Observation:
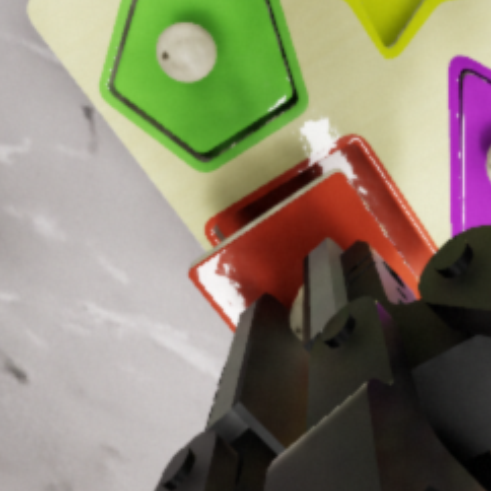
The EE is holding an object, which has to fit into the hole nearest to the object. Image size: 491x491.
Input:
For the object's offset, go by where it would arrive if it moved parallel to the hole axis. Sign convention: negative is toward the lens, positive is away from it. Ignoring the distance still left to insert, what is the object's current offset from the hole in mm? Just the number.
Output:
1.3
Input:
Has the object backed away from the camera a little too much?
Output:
Yes
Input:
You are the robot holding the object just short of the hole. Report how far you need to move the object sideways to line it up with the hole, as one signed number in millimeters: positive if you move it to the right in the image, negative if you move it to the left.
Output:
+3.1 mm
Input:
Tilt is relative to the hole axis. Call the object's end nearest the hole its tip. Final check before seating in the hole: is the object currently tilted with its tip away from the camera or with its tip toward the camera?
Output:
It is tilted with its tip 3° away from the camera.
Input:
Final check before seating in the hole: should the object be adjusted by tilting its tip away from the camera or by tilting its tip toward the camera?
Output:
It should be adjusted by tilting its tip 3° toward the camera.
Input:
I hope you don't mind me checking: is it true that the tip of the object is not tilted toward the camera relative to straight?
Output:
Yes
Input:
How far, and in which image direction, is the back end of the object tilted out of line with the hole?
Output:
9° to the right
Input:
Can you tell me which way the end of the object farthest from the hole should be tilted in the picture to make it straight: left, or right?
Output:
Left
